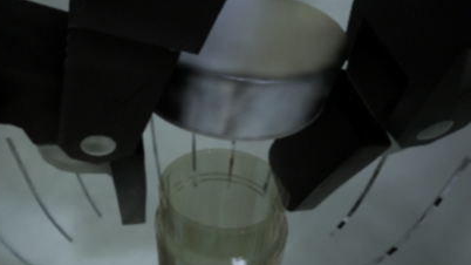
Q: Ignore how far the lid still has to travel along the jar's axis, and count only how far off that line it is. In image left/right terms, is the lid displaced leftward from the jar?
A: Yes
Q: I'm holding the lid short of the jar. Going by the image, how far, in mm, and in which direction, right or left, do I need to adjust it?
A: 0.9 mm, right
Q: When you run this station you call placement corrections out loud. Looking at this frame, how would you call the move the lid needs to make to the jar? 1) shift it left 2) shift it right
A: 2
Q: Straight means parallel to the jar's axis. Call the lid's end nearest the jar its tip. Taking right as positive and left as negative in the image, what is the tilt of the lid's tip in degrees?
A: -6.8°
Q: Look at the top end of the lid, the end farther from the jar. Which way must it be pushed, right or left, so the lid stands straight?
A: Left
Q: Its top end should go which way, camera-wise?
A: Away from the camera.
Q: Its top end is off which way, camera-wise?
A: Toward the camera.
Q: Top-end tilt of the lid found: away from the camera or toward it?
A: The top end is tilted 11.5° toward the camera.
